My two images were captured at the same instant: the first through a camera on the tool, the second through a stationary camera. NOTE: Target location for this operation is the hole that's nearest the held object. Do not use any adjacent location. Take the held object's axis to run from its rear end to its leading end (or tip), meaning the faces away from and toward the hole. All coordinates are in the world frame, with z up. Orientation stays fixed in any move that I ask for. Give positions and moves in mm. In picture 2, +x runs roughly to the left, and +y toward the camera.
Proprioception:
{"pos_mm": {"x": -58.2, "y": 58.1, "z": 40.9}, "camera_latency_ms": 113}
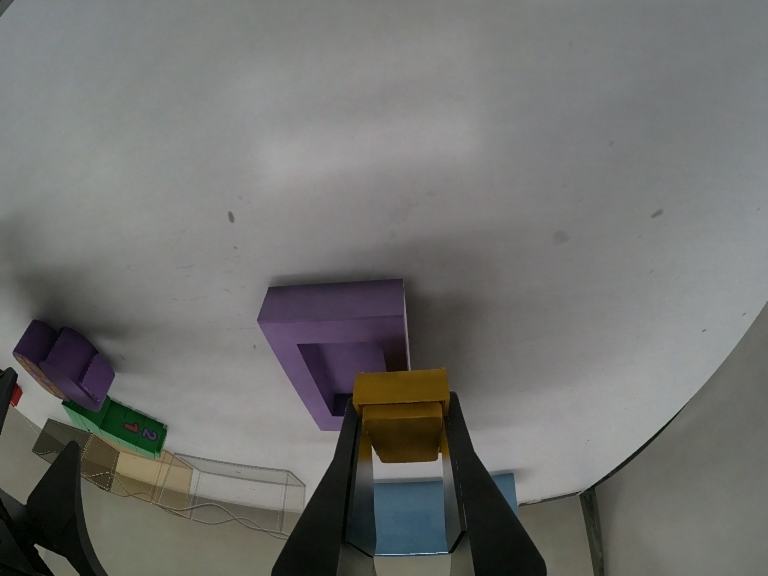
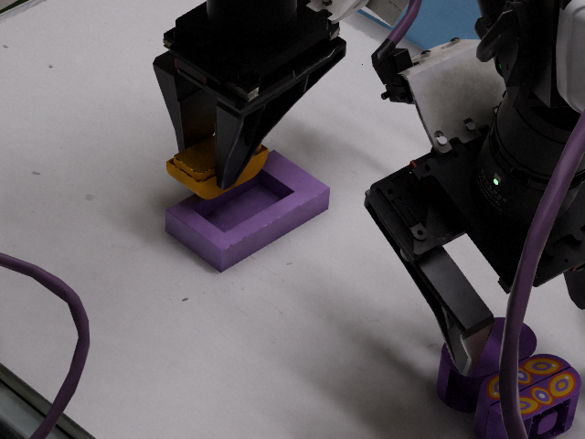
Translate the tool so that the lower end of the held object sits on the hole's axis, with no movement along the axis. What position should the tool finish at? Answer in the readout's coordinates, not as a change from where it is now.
{"x": -77.4, "y": 72.7, "z": 40.9}
